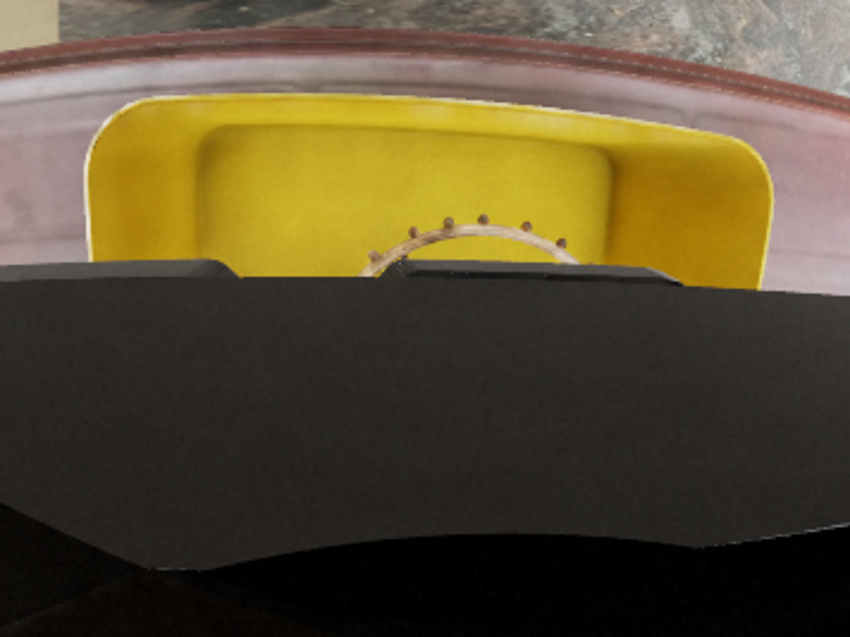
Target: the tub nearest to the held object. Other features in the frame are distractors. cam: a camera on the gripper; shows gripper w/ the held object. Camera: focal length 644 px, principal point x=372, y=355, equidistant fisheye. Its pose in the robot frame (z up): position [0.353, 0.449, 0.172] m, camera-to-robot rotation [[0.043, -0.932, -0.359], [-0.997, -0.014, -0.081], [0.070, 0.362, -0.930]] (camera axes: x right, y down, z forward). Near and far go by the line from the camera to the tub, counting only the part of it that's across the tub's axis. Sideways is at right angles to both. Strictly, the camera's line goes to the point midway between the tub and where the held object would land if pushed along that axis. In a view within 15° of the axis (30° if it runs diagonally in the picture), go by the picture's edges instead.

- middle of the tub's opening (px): x=453, y=342
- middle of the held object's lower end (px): x=470, y=379
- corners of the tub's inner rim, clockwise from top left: x=91, y=105, x=777, y=153, x=697, y=512, x=130, y=523
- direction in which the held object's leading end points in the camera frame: [-0.07, -0.38, 0.92]
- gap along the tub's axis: 3.6 mm
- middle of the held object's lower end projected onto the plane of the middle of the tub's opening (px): x=466, y=371
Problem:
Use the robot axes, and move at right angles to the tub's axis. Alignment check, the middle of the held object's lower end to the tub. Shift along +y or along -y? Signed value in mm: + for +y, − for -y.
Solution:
2.7
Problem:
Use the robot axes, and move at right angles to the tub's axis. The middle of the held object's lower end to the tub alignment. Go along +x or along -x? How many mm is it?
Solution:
+x, 5.5 mm
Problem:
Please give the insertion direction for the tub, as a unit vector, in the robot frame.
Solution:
[0.00, 0.00, -1.00]
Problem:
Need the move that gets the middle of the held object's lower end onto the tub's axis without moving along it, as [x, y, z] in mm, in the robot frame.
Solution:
[5.5, 2.7, 0.0]
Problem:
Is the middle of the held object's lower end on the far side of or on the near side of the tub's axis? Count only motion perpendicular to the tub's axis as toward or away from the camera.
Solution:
far side
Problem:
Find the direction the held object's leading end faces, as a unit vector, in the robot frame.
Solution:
[0.02, 0.00, -1.00]
